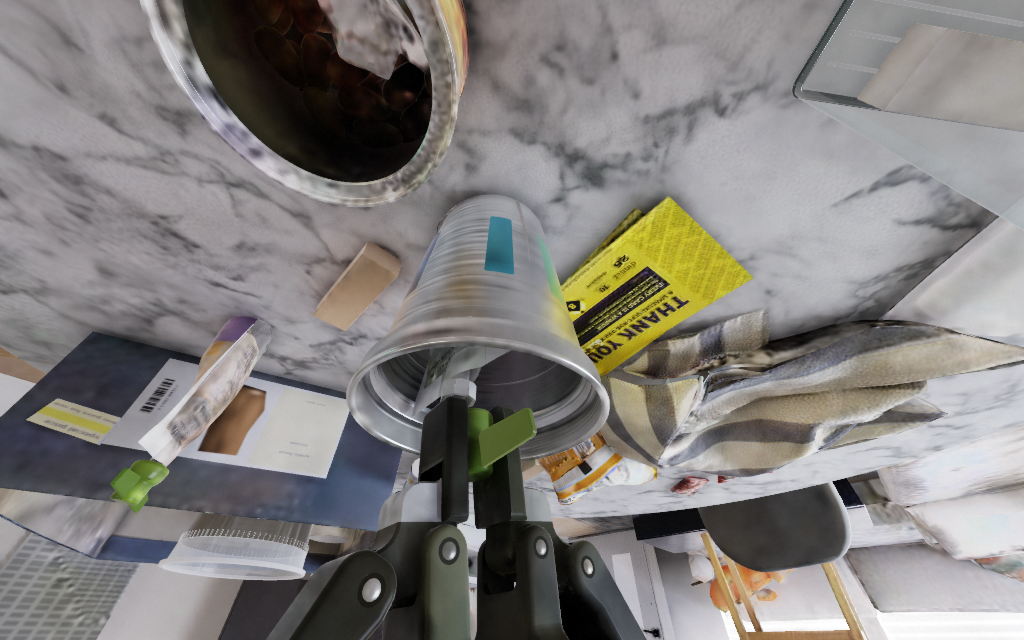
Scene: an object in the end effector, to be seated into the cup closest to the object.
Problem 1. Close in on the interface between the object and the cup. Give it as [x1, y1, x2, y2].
[160, 30, 740, 610]
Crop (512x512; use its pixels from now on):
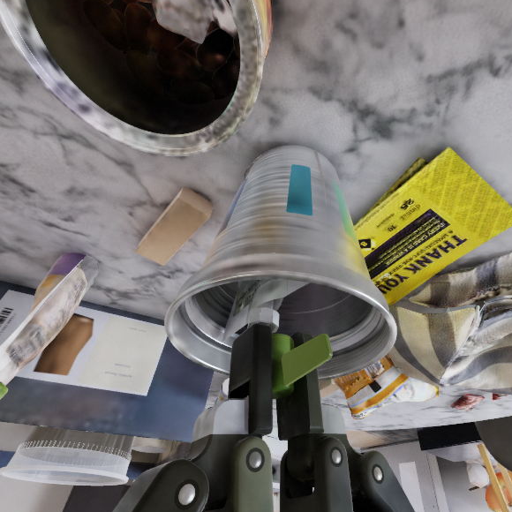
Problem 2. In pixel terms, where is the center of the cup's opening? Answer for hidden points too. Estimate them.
[282, 342]
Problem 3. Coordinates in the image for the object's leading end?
[271, 340]
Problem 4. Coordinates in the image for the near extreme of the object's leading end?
[272, 330]
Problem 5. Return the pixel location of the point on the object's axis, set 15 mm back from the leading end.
[275, 376]
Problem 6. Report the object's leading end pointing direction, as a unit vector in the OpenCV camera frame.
[-0.17, -0.76, 0.63]
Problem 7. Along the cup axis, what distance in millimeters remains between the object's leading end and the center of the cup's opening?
2.1 mm
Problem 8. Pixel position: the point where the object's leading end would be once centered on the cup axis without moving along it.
[282, 347]
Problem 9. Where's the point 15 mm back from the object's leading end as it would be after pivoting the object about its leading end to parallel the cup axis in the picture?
[268, 375]
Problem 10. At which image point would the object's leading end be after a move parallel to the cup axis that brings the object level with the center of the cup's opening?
[272, 335]
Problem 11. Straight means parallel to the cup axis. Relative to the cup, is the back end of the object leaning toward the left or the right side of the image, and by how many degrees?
Toward the right side, 10 degrees
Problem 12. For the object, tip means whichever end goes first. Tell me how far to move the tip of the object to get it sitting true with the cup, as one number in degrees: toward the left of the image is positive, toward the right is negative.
-10°
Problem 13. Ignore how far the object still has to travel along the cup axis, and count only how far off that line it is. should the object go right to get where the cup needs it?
yes
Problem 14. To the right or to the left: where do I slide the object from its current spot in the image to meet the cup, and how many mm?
To the right, 4.8 mm
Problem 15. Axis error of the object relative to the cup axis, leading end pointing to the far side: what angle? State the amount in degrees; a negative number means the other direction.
-2
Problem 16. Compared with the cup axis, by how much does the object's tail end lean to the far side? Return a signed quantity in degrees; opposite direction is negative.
+2
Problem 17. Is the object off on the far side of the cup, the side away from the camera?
No
